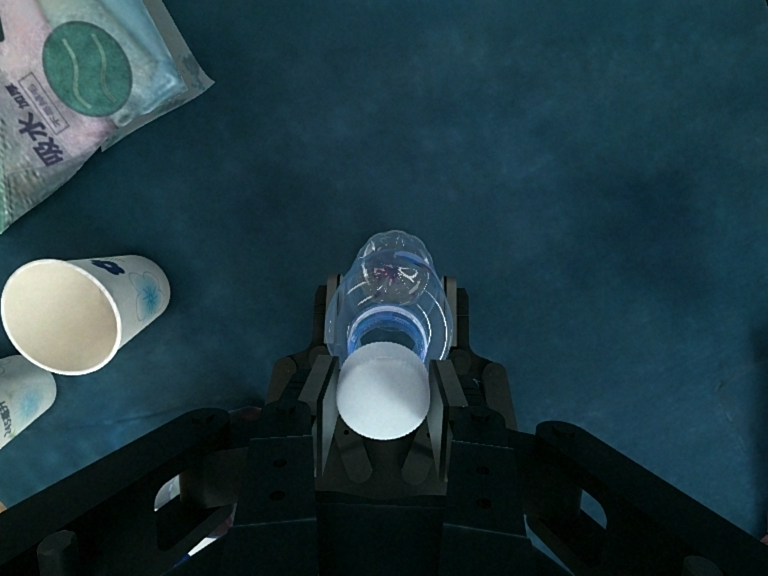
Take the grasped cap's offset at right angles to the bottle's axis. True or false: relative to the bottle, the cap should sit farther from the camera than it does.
False
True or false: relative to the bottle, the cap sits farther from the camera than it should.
True
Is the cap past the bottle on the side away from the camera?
Yes
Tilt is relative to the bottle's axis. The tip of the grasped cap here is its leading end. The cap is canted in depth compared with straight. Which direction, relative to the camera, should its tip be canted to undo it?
Away from the camera
